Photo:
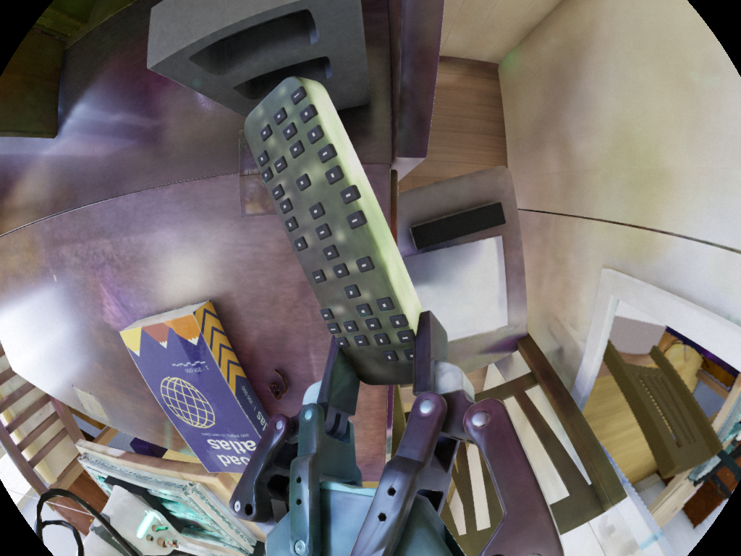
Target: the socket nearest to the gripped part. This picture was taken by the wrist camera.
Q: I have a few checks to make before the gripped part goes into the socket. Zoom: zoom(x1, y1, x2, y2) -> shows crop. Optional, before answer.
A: zoom(50, 10, 470, 430)
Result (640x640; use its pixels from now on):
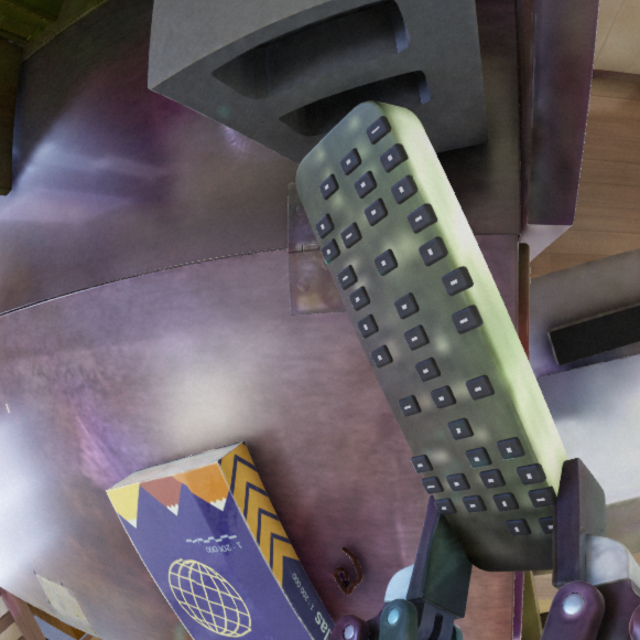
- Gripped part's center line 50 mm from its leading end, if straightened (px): (376, 291)

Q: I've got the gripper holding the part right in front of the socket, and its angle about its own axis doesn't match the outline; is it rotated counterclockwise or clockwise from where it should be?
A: It's rotated 28° counterclockwise from where it should be.

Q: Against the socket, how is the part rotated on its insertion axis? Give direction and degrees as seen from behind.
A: Anticlockwise 28°
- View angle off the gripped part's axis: 61 degrees

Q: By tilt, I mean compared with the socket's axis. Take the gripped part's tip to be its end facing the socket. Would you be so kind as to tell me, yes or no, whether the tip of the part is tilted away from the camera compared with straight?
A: Yes

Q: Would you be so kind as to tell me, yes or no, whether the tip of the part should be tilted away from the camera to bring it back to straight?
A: No

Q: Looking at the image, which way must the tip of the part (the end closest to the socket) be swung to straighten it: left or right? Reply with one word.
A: right

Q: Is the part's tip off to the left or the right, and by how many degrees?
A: The left, 12°
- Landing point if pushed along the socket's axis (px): (343, 107)
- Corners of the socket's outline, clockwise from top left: (274, 116), (422, 69), (435, 101), (306, 139)
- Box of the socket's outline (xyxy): [274, 69, 435, 139]
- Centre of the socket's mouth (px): (357, 105)
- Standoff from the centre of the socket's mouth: 10.0 mm
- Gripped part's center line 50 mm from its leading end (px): (409, 278)
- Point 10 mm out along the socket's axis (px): (362, 133)
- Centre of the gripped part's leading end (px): (347, 134)
